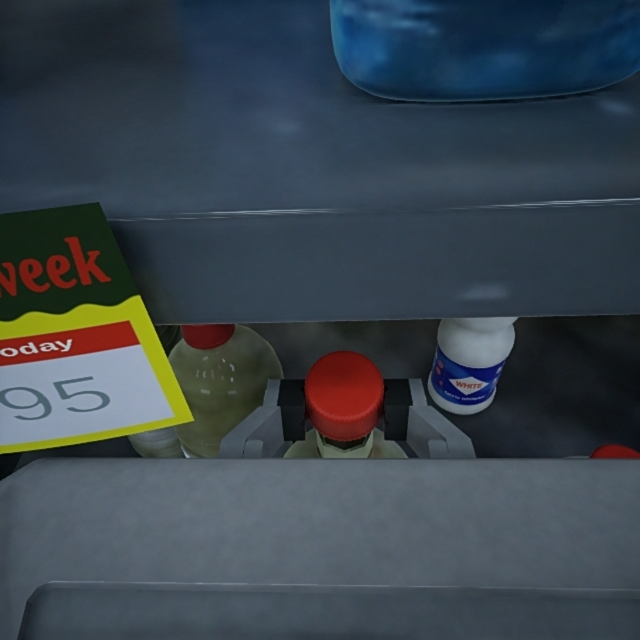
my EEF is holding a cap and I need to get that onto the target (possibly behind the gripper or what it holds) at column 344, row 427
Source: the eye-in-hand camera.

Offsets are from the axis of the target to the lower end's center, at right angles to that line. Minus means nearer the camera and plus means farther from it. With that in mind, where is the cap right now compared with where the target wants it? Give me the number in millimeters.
-6.7 mm
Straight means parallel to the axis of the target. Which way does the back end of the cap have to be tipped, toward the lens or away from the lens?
Away from the lens
